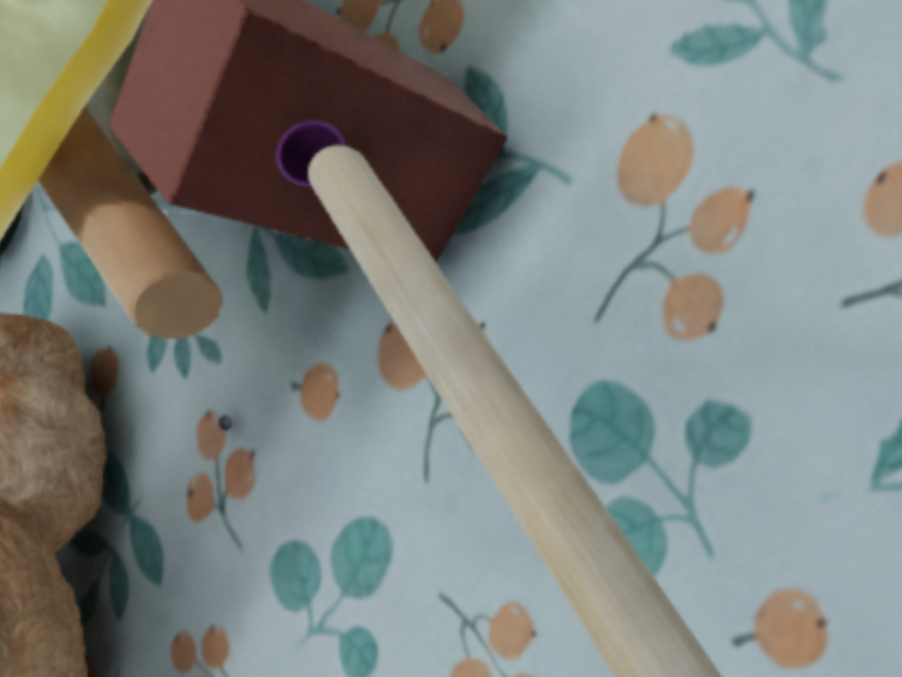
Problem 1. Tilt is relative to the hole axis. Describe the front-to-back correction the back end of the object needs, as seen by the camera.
Leaning away from the camera
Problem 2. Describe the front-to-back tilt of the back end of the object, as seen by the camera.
Leaning toward the camera
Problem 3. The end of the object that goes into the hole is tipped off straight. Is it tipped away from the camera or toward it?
away
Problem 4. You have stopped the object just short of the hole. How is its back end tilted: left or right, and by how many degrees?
Left, 5°
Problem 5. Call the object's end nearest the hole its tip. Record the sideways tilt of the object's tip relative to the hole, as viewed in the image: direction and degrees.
Right, 5°
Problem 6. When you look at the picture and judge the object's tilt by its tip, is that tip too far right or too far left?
The tip is too far right.
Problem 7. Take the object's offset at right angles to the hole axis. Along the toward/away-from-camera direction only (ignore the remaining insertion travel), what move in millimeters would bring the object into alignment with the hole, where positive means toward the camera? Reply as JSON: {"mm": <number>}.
{"mm": -6}
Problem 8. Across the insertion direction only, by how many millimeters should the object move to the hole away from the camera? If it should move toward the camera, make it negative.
+6 mm
